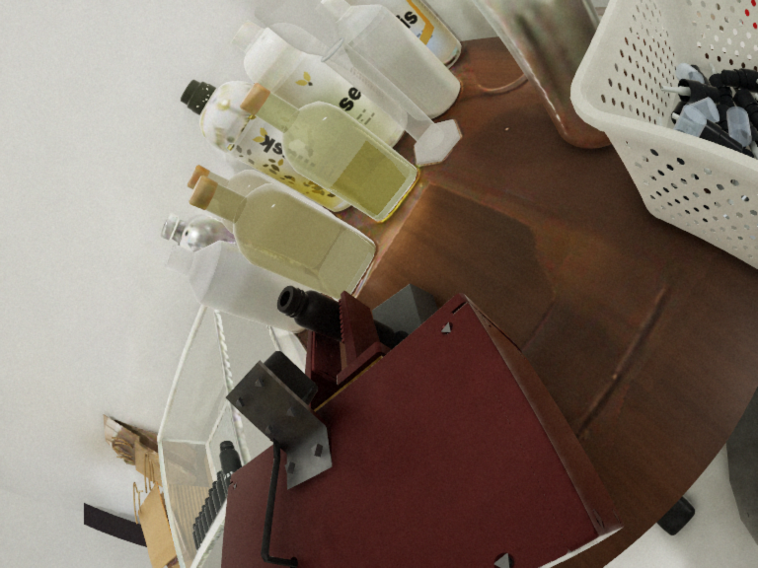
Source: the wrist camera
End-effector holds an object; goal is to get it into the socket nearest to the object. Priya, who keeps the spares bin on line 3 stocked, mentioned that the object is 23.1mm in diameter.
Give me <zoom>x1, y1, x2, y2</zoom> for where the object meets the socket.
<zoom>260, 250, 440, 430</zoom>
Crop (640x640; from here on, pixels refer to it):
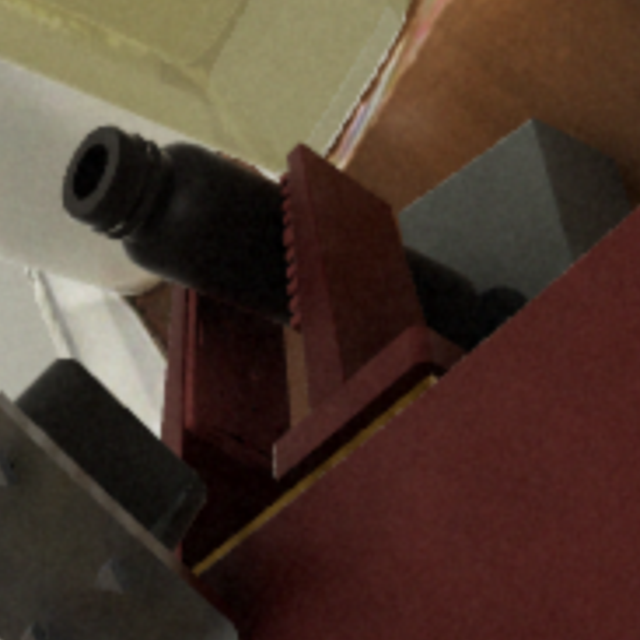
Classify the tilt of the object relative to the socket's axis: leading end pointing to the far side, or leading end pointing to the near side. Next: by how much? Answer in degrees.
far side, 3°
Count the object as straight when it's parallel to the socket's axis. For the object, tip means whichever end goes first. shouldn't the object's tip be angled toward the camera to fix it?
yes
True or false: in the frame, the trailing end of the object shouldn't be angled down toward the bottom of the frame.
False
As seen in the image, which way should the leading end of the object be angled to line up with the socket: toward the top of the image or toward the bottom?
top
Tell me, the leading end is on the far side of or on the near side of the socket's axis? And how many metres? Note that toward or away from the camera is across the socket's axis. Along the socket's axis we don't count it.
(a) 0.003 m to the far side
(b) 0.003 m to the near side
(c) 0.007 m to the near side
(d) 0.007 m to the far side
d
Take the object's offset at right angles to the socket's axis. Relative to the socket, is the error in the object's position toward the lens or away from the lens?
Away from the lens
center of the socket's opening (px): [493, 342]
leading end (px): [440, 323]
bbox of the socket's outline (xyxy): [451, 286, 537, 398]
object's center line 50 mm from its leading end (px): [262, 248]
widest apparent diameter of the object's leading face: 112 px
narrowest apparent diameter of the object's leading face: 81 px
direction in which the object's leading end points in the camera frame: [0.64, 0.38, 0.66]
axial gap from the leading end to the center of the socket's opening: 0.009 m
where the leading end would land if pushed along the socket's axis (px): [469, 332]
